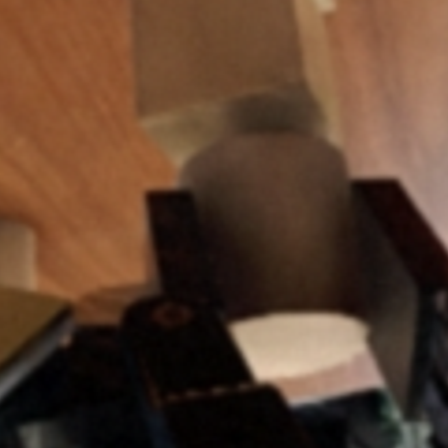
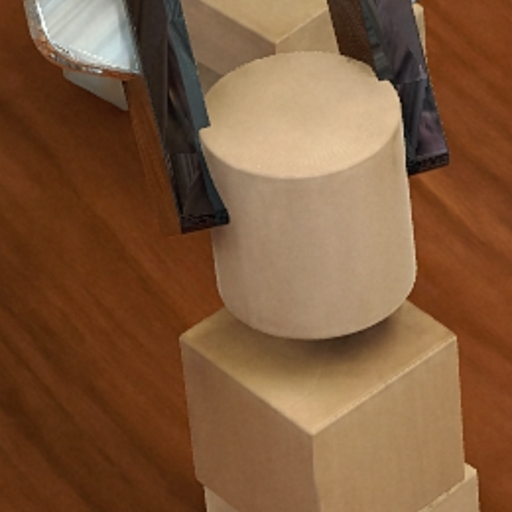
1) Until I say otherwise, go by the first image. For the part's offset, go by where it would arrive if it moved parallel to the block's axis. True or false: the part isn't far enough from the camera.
True
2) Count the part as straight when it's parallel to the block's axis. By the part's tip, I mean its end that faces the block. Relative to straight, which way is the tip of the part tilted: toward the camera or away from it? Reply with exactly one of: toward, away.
away
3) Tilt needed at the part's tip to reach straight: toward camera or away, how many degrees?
Toward, 3°
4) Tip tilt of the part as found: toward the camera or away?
As found, the tip is tilted 3° away from the camera.
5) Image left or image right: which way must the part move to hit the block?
Image left
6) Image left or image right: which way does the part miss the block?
Image right
